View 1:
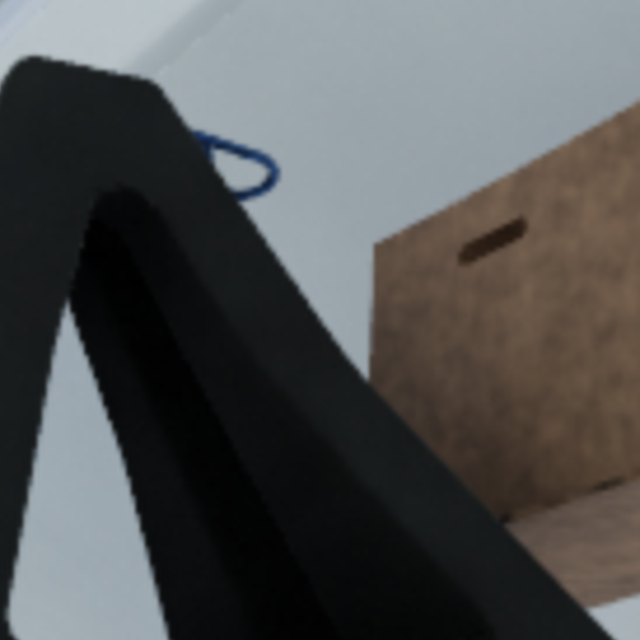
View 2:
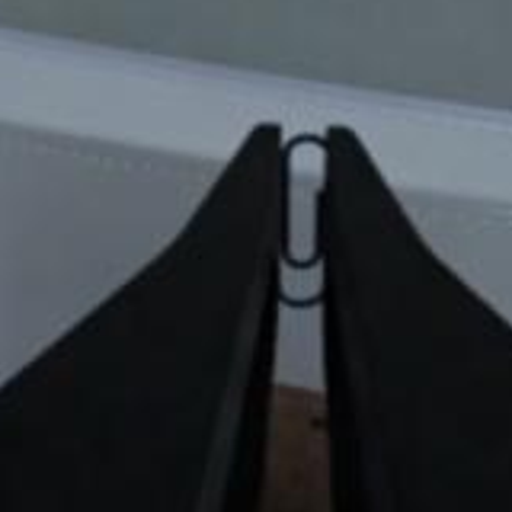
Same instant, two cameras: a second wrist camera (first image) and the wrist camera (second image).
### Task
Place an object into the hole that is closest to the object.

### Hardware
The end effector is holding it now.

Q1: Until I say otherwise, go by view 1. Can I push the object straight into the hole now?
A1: Not yet. Tilt the object's rear end 8 deg up in the image and 6 deg towards the camera, pivoting on its leading end. Twist it 7 deg clockwise, as seen from its rear end. Move the object 4.6 mm up in the image and 8.9 mm towards the camera. Then push it straight in.
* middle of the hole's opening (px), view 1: (492, 241)
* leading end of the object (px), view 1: (274, 185)
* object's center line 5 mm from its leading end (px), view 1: (228, 171)
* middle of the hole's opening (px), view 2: (339, 427)
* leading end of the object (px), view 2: (301, 307)
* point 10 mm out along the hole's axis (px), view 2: (354, 382)
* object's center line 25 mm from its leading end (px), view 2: (303, 155)
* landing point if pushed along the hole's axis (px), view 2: (276, 404)
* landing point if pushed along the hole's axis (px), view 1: (422, 258)
